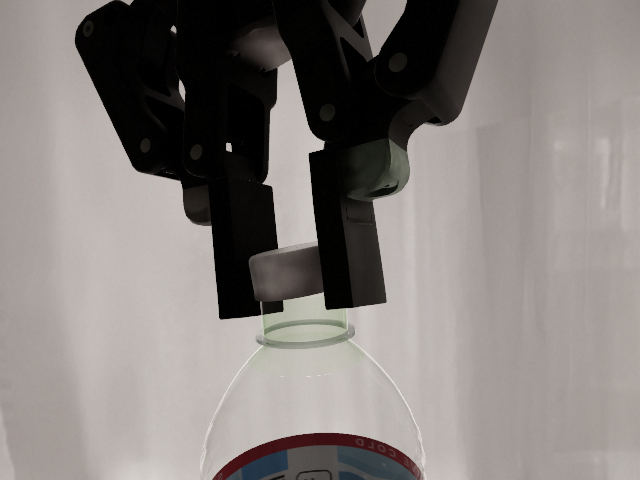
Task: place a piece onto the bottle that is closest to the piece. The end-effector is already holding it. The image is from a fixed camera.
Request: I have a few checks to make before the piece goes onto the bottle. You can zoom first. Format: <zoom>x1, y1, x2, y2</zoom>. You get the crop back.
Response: <zoom>220, 200, 430, 410</zoom>
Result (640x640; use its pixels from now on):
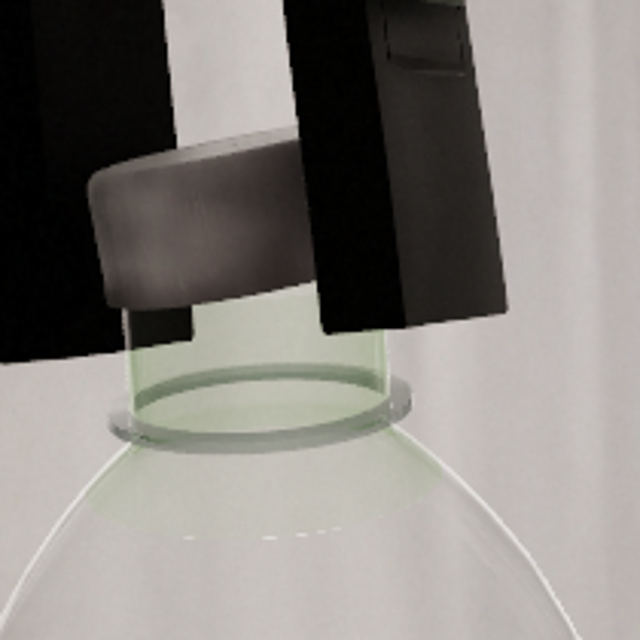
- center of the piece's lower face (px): [260, 269]
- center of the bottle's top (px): [259, 394]
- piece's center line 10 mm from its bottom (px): [237, 157]
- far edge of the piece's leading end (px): [259, 249]
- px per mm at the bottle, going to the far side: 2.7
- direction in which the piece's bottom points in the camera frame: [0.19, 0.98, 0.05]
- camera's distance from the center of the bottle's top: 13.7 cm
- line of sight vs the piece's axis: 81.8°
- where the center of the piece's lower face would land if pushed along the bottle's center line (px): [267, 407]
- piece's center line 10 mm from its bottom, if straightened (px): [253, 155]
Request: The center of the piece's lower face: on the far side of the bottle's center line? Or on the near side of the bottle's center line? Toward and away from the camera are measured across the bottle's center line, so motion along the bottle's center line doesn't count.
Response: near side
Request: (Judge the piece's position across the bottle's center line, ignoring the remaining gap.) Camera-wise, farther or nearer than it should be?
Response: Nearer
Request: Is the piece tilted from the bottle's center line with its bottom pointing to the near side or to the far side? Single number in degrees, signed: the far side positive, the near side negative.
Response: -1.3
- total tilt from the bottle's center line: 8.2°
